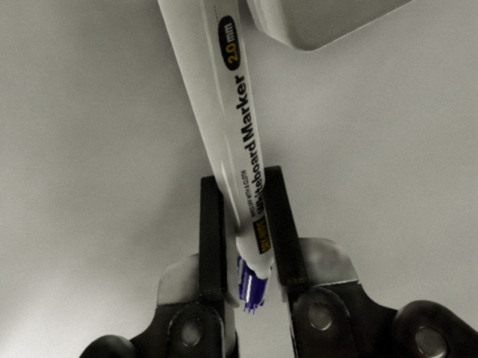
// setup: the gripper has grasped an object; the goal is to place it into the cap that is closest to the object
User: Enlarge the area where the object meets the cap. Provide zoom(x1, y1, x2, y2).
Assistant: zoom(200, 208, 350, 358)
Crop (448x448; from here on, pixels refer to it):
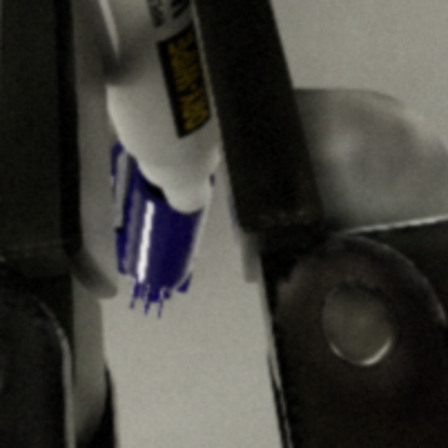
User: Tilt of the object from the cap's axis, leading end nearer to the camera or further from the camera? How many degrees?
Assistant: 11° further
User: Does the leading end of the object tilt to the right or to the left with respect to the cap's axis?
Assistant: right
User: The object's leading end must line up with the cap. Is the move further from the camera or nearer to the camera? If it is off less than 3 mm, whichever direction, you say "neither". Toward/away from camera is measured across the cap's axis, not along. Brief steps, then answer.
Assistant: Leading end at [193, 212], cap at [173, 171]
Gap along the axis ≈ 8.4 mm
Pushed straight in, it lands at [186, 242]
Its miss has a component of 64.3 px nearer to the camera
Scale that way ≈ 4.9 px/mm
Offset = 64.3 / 4.9 = 13.1 mm
Final answer: further
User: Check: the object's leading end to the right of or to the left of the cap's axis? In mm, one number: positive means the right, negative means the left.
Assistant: 4.8
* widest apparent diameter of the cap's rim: 72 px
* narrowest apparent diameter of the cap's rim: 59 px
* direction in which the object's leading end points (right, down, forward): [0.18, 0.73, 0.65]
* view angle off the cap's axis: 37°
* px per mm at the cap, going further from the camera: 4.5
